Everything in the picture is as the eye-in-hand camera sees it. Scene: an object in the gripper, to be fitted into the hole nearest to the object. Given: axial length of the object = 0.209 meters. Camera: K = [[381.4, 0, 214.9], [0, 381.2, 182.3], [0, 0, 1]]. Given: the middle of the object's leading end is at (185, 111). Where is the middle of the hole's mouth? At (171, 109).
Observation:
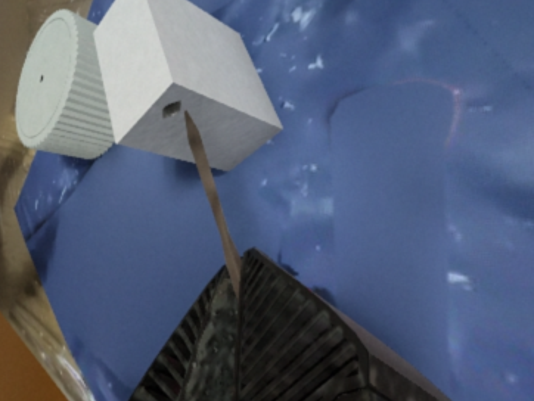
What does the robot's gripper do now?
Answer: Move the object 4.0 mm left and 2.7 mm away from the camera. Then push it straight in.
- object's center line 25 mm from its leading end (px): (206, 177)
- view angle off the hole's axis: 51 deg
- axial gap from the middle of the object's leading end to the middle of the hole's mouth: 4.4 mm
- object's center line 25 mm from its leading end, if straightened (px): (207, 178)
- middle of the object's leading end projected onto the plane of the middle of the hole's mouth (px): (182, 100)
